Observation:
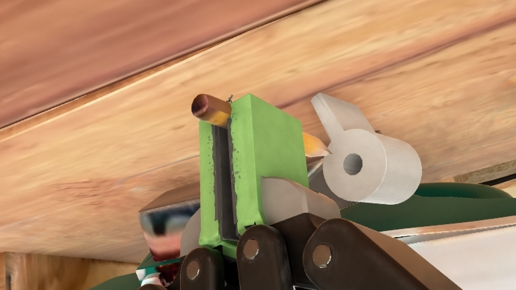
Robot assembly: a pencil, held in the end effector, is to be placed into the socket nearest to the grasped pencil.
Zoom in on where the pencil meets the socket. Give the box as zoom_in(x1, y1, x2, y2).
zoom_in(270, 110, 370, 210)
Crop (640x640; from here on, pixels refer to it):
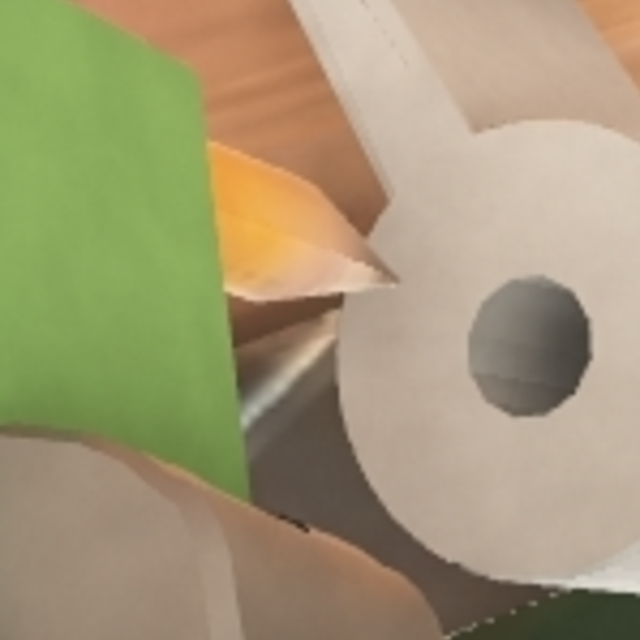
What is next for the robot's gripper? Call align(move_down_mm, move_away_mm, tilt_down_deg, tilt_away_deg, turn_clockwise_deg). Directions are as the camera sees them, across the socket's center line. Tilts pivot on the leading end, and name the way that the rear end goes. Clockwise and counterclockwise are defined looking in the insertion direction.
align(2.2, -0.2, 5, 1, 0)
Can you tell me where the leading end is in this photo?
(401, 282)
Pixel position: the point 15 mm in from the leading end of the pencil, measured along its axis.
(256, 229)
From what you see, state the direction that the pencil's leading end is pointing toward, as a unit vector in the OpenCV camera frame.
[0.63, 0.21, 0.75]
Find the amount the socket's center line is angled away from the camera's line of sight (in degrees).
32°
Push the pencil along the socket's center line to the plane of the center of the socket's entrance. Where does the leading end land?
(532, 310)
